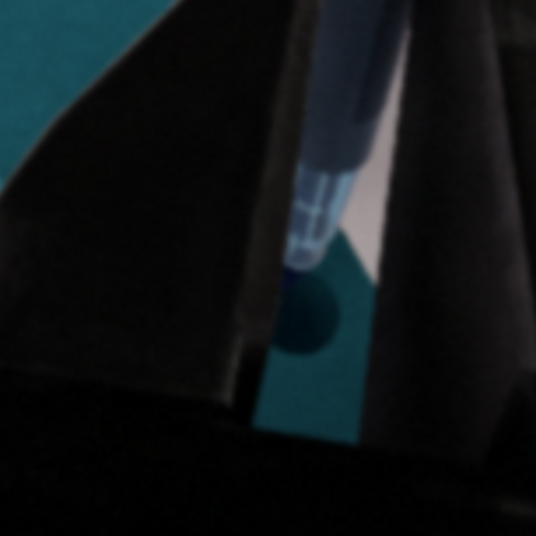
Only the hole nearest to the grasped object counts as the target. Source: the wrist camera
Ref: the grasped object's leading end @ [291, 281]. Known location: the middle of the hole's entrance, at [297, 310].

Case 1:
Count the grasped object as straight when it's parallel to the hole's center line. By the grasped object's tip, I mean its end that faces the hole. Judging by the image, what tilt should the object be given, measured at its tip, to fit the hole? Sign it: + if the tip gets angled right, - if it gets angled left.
-4°

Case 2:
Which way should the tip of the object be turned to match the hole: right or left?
Left

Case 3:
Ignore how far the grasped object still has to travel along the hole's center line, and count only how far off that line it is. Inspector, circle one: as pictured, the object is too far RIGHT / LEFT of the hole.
Left

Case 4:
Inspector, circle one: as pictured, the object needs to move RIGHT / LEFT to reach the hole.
Right

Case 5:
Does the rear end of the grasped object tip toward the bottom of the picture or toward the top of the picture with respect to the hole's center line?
up

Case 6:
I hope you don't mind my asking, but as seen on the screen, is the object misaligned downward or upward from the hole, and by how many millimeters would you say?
Upward, 1 mm

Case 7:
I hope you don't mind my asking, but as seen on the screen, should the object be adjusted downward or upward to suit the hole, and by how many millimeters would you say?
Downward, 1 mm

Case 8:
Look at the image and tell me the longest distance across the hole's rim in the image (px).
91 px

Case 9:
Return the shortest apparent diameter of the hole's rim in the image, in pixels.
82 px

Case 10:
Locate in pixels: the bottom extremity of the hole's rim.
[297, 355]

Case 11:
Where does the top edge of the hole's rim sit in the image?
[296, 268]

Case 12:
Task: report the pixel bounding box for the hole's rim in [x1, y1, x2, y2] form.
[253, 268, 340, 355]

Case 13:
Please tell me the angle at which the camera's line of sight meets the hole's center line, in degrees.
25 degrees

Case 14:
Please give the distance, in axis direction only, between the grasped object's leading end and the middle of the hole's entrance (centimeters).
0.7 cm

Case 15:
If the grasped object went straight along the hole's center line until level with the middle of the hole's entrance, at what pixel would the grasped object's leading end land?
[277, 302]

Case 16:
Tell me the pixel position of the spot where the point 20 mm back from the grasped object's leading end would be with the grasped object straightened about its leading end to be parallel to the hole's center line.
[332, 218]

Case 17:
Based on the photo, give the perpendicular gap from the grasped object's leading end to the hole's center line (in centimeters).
0.3 cm
